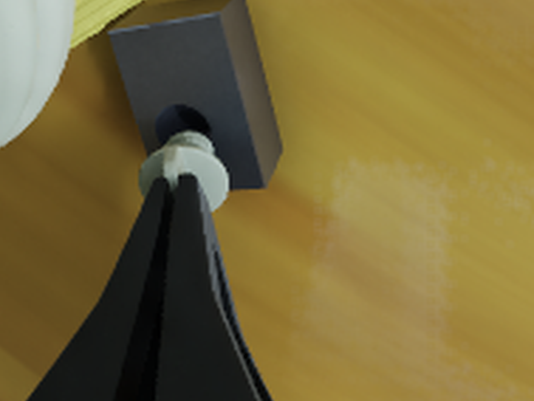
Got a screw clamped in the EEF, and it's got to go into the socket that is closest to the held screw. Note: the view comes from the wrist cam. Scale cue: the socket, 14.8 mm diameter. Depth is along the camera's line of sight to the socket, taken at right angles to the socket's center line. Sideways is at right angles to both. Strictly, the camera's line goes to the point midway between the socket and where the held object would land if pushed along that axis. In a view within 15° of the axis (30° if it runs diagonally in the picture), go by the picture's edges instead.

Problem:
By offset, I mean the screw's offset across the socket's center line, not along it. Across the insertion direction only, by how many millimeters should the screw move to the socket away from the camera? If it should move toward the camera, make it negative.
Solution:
-1.7 mm
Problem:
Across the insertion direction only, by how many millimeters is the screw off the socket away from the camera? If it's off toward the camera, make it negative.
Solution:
+1.7 mm
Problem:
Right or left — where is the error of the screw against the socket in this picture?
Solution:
Right
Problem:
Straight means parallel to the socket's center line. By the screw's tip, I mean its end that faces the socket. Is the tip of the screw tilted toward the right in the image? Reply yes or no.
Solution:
no
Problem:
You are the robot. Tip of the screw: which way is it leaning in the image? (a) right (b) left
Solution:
b
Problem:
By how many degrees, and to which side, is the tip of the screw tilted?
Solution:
13° to the left
